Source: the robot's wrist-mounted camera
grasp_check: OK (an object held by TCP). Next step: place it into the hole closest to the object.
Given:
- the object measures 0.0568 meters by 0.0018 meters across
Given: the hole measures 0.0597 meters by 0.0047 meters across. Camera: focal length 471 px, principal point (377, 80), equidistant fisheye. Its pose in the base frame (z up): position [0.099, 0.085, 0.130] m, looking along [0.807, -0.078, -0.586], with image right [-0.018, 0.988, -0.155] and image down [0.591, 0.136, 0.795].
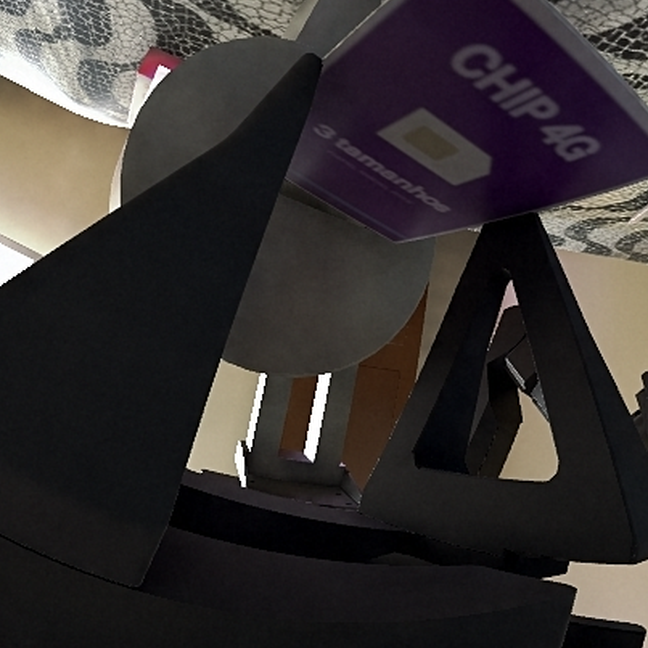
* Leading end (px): (320, 196)
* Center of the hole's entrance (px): (303, 196)
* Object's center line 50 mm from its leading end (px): (430, 150)
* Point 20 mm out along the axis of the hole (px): (338, 179)
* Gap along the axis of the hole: 7.9 mm
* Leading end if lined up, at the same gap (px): (316, 190)
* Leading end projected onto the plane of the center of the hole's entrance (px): (307, 202)
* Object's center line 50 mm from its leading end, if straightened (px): (440, 142)
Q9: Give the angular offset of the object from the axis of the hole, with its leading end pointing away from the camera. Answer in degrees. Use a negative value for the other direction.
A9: 4
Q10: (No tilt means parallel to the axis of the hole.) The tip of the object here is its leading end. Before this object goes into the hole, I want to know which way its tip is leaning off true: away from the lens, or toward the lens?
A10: Away from the lens
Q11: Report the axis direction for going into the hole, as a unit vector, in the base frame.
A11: [0.82, -0.57, 0.00]
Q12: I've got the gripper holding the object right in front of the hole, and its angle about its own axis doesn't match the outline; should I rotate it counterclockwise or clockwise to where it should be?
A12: Rotate it 10° counterclockwise.
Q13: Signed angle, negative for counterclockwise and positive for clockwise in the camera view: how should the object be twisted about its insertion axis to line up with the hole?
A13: -10°
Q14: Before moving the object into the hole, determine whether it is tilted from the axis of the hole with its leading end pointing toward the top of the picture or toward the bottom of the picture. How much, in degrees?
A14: Up, 1°
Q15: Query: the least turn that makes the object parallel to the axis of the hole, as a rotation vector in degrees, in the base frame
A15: [-2, -3, -2]
